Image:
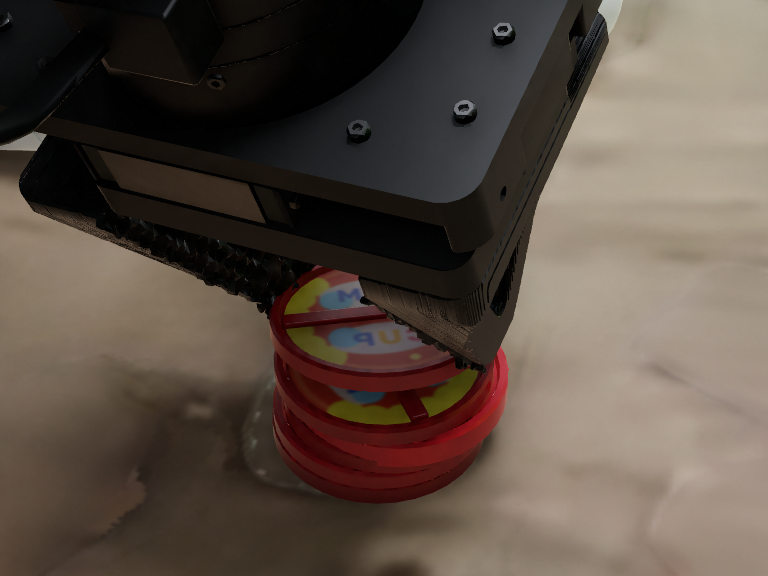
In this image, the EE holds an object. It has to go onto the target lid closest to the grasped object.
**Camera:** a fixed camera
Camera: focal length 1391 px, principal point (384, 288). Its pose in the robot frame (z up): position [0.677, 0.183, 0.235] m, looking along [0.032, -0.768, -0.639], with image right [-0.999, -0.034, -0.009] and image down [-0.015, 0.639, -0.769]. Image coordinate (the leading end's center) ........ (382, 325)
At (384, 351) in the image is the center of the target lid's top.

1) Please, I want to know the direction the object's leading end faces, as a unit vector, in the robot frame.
[-0.01, 0.13, -0.99]
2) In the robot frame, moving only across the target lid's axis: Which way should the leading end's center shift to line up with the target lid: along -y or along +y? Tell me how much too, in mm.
+y, 0.3 mm
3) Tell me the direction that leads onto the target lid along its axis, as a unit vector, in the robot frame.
[0.00, 0.00, -1.00]
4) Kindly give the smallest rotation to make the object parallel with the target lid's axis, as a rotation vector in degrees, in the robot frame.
[-8, -1, 0]
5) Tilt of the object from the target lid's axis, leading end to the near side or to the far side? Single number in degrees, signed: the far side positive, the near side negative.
-8
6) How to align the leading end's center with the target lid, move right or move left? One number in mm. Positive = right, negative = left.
+0.3
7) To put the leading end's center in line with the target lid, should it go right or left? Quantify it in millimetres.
right, 0.3 mm
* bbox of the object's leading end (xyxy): [270, 267, 494, 391]
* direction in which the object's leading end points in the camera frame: [0.02, 0.85, 0.53]
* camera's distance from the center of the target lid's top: 31.5 cm
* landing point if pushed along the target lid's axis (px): (382, 351)
